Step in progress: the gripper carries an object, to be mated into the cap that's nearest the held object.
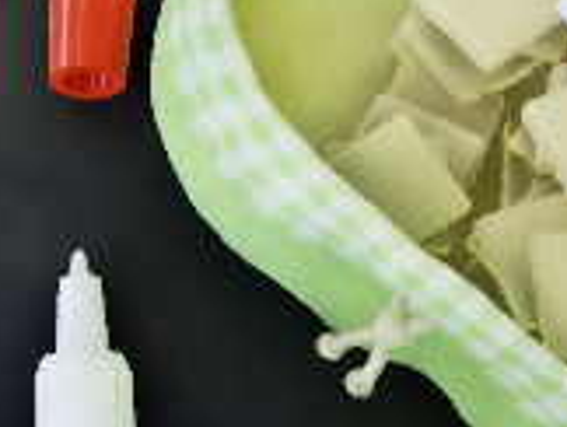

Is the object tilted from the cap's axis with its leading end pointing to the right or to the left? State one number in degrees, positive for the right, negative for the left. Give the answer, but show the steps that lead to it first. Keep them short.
Leading end at (78, 251)
30 mm back along its center line: (84, 401)
If it were straight, that would be at (69, 403)
The difference has a component of 15.1 px to the right
At about 5.32 px/mm, that's 15.1 / 5.32 = 2.8 mm
Its tail end leans asin(2.8 / 30) = 5° that way, so its leading end points to the left
=> -5
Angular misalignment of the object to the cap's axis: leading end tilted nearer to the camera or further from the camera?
further
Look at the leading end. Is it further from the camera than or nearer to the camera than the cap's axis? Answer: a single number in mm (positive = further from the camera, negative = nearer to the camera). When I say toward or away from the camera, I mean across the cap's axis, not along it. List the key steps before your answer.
Leading end at (78, 251), cap at (87, 83)
Gap along the axis ≈ 36.9 mm
Pushed straight in, it lands at (89, 84)
Its miss has a component of 1.3 px further from the camera
Scale that way ≈ 2.09 px/mm
Offset = 1.3 / 2.09 = 0.6 mm
=> 0.6
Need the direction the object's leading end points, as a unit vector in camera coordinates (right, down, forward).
[-0.03, -0.91, 0.42]
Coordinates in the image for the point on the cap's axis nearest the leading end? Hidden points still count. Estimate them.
(76, 250)
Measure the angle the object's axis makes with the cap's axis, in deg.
8°
